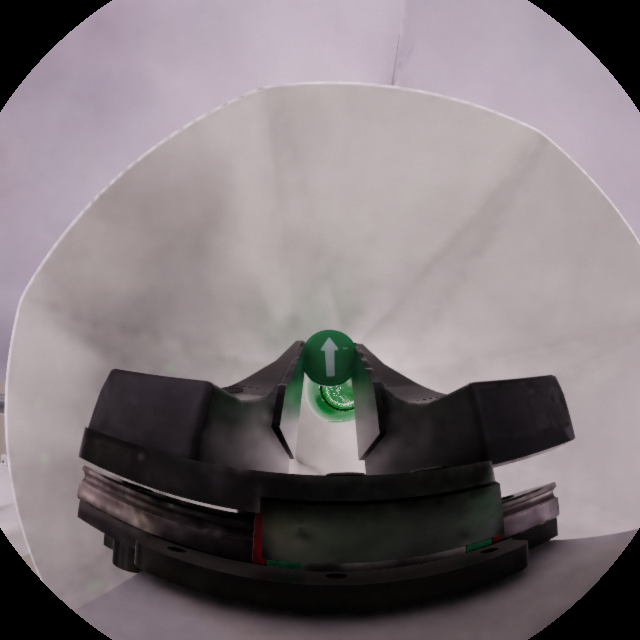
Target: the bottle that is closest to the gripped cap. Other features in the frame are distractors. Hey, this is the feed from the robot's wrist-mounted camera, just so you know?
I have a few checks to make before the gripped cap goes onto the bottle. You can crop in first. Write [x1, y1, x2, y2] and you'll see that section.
[260, 290, 390, 420]
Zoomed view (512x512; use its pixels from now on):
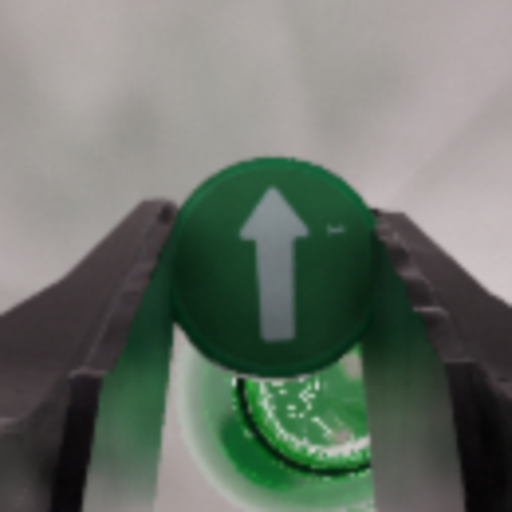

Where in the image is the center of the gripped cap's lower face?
[272, 276]

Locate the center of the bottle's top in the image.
[337, 379]

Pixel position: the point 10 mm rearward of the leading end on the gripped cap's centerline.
[274, 267]

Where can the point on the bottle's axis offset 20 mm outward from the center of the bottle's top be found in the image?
[348, 376]

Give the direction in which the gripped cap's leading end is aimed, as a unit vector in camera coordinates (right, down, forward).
[0.01, 0.26, 0.97]

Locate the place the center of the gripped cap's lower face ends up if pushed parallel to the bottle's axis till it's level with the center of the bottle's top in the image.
[272, 284]

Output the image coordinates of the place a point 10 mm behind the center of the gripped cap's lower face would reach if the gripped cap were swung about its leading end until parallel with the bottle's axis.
[273, 266]

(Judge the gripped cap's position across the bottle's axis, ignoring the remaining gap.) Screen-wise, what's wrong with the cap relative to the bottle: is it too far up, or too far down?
It's too far up on the screen.

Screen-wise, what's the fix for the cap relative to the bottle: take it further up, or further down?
Take it further down on the screen.
